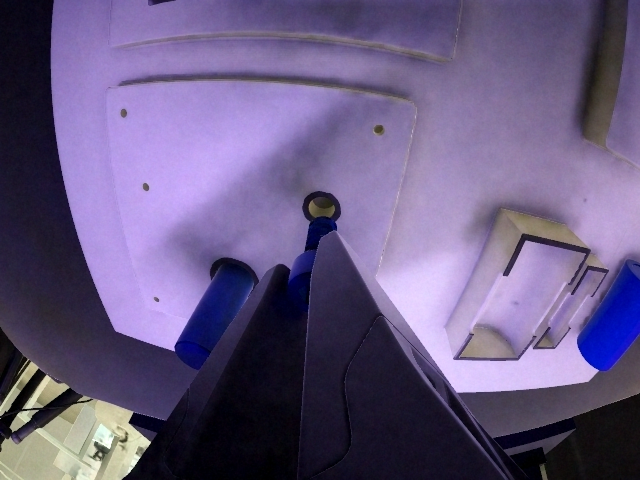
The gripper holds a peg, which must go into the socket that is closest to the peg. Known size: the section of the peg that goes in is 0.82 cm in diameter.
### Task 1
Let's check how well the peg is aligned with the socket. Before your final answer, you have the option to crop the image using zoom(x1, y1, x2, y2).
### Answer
zoom(280, 160, 380, 260)
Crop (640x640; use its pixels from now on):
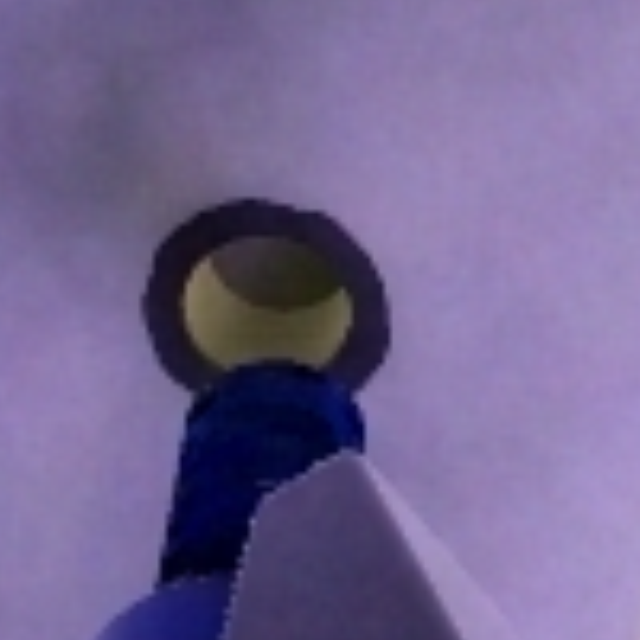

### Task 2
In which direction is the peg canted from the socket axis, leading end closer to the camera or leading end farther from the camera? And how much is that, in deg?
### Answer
1° closer

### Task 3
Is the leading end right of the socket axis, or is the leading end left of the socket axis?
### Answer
Right

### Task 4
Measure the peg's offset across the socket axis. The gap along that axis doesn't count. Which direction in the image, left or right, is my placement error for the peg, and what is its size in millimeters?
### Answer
Right, 1.6 mm

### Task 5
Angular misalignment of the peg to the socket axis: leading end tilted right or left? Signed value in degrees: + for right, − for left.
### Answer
-2

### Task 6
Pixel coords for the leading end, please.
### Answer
(274, 433)

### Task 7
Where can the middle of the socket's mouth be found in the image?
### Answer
(265, 314)

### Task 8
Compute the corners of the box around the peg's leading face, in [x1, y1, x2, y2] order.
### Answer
[185, 353, 365, 509]

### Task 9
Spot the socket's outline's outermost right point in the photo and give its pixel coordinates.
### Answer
(349, 331)

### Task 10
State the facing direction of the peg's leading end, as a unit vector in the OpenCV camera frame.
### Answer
[0.06, -0.54, 0.84]

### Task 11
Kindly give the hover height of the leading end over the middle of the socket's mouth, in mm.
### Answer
13.4

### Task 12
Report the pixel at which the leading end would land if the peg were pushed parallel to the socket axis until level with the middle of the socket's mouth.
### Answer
(297, 310)

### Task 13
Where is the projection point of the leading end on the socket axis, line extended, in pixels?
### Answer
(238, 437)
